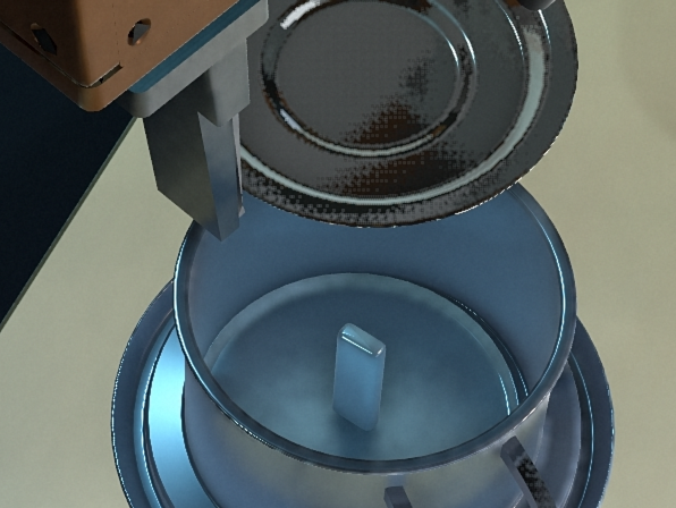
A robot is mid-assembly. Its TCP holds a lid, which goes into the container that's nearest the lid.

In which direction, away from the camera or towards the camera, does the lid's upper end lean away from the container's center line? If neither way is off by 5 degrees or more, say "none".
none
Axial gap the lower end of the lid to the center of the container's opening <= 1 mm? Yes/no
no
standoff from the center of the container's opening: 7.2 mm
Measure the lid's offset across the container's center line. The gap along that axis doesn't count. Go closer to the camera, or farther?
Closer.
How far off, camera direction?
41.0 mm too far from the camera.
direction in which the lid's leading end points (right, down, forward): [-0.02, 0.51, 0.86]
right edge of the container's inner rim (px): [562, 309]
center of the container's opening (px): [375, 293]
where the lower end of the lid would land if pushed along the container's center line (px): [365, 98]
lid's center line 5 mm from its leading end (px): [368, 58]
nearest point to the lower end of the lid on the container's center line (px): [377, 271]
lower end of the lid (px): [367, 75]
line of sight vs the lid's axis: 36 degrees
